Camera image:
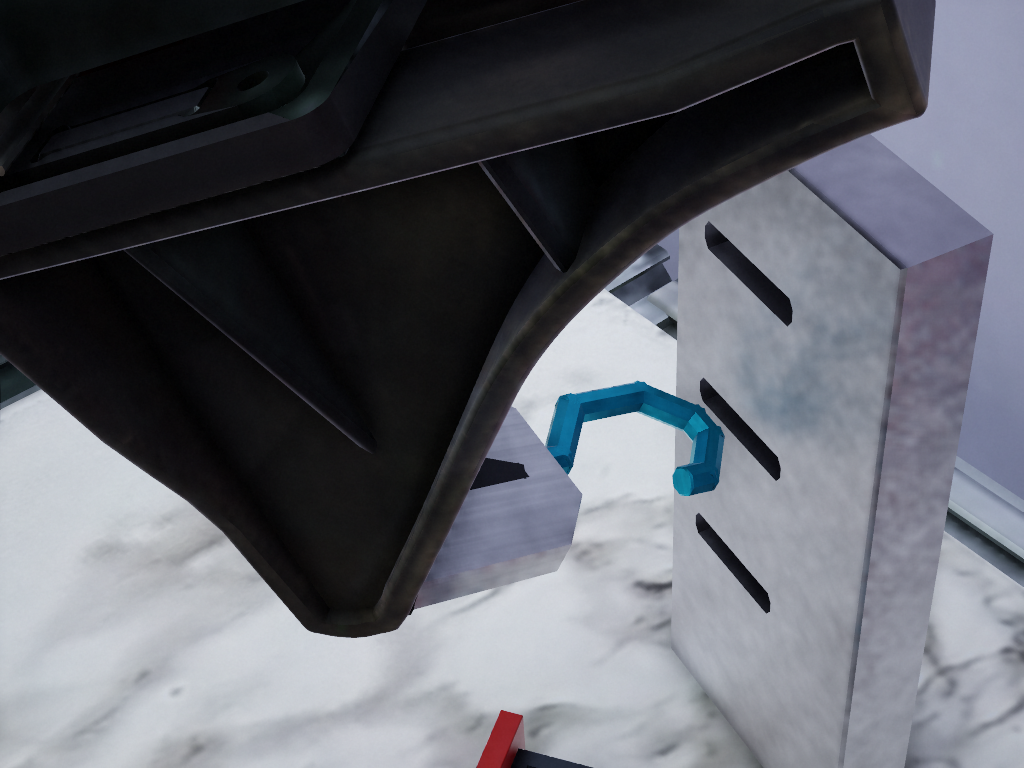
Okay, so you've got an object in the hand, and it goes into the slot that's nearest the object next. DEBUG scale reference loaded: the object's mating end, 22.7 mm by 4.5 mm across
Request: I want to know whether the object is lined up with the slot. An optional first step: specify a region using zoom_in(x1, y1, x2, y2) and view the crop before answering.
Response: zoom_in(340, 150, 870, 680)
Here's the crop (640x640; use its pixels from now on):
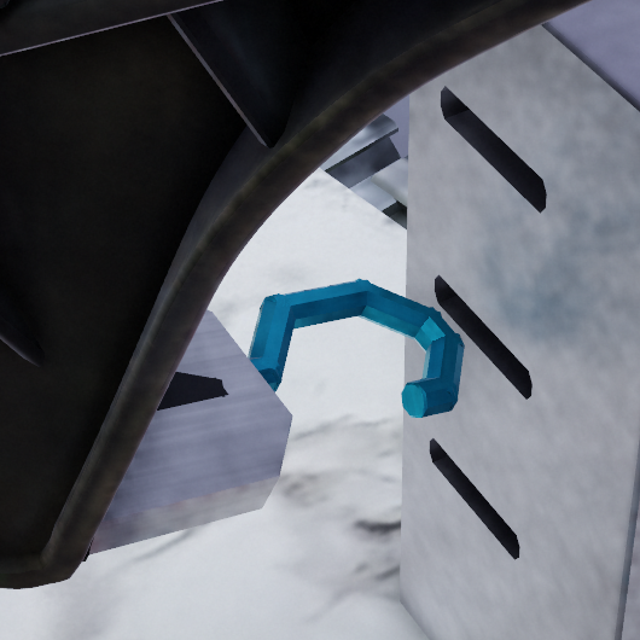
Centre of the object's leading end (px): (448, 334)
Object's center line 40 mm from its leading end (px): (214, 385)
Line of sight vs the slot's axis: 65 degrees
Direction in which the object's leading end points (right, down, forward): [0.77, -0.14, 0.62]
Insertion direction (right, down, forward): [0.88, -0.34, 0.32]
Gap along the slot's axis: 4.5 mm
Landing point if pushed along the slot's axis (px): (477, 322)
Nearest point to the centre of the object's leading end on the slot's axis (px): (452, 348)

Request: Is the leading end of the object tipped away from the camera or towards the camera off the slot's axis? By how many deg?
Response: Away, 21 degrees

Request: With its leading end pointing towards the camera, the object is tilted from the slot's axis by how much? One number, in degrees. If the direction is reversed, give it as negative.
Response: -21

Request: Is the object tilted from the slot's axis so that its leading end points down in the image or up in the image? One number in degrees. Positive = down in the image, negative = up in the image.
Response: 7

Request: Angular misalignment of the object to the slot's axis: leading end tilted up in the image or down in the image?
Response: Down

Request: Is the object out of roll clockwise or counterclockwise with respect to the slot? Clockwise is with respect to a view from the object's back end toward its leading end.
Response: Clockwise

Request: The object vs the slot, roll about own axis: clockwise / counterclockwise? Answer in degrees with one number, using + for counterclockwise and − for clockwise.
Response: -10

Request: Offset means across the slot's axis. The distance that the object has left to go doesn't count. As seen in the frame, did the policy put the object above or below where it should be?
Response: Above

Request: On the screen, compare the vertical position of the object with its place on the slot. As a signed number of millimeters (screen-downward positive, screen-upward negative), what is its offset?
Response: -1.9 mm
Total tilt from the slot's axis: 22 degrees
